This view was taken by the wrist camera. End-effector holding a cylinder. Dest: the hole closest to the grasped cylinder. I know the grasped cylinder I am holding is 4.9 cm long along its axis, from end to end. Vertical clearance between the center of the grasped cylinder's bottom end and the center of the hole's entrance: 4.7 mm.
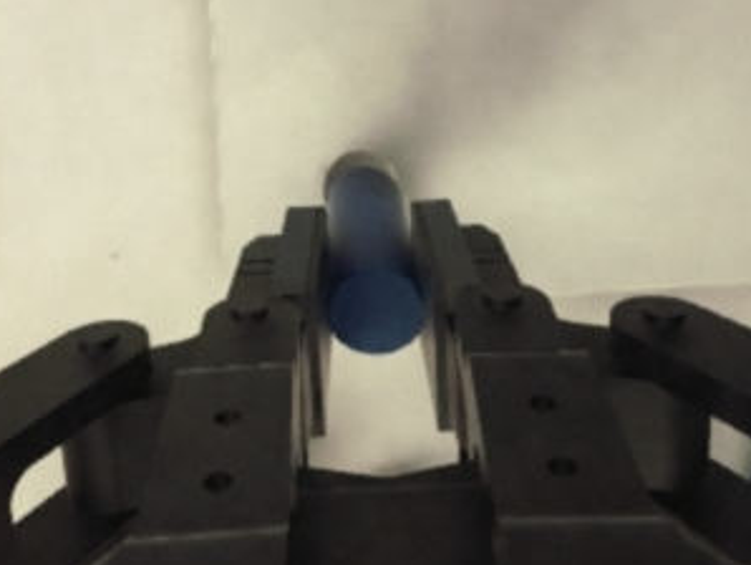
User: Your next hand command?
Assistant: Swing the cylinder's rear end 13° up in the image, pivoting on its leading end. Move the cylinder 0.8 mm left and 1.9 mm up in the image. Then push it straight in.
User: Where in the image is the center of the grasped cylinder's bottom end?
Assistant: [365, 201]
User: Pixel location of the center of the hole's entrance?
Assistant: [361, 189]
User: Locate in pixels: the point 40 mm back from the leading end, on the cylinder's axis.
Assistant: [374, 285]
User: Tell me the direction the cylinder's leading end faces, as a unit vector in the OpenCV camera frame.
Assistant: [0.00, -0.24, 0.97]
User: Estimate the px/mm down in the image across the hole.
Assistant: 4.6
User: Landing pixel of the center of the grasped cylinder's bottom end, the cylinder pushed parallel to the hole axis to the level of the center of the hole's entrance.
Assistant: [365, 198]
